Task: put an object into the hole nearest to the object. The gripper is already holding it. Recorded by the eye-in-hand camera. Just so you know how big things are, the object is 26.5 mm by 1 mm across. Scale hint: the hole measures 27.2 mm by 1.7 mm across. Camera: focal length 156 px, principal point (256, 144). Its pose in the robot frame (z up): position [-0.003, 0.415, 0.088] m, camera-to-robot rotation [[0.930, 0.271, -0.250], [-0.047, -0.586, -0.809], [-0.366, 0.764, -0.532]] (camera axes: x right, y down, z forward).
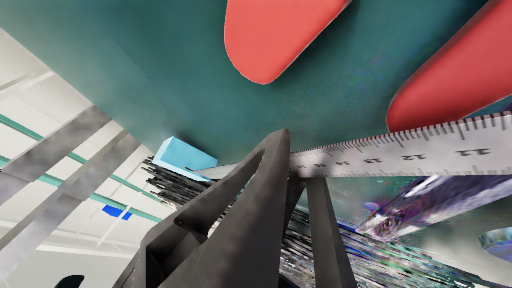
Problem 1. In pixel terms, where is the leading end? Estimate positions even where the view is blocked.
(201, 174)
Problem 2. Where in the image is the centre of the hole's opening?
(194, 171)
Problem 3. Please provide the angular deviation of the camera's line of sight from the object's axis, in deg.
15.8
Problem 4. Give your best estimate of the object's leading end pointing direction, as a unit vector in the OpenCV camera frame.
[-0.57, 0.18, 0.80]
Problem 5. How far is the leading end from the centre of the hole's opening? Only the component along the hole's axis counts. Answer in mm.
Can't tell exactly from this far: roughly 0 to 8 mm. A closer look would settle it.
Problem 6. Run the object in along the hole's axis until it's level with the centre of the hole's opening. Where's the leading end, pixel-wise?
(200, 174)
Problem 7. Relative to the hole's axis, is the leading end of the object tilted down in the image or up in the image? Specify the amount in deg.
1.4° down
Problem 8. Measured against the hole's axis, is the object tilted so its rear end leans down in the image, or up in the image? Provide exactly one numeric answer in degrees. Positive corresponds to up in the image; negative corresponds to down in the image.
+1.4
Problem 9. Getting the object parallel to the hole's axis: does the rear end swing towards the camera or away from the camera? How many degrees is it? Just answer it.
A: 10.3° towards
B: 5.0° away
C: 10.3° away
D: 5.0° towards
C
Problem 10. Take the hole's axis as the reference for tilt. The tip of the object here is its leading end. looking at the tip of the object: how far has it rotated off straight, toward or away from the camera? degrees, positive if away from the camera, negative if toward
+10.3°
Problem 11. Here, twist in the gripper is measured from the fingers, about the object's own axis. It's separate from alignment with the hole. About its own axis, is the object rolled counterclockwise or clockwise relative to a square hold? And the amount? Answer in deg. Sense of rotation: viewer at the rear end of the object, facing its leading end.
9.1° counterclockwise
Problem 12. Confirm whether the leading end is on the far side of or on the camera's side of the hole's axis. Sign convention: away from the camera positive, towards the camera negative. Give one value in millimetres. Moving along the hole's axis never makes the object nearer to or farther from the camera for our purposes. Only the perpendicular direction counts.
+8
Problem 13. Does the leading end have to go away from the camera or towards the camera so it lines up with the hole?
towards
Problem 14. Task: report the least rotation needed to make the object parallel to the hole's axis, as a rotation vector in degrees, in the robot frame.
[-3, 4, -9]
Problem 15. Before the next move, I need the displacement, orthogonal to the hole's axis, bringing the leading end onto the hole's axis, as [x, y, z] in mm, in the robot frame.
[-5.8, 7.6, 0.6]
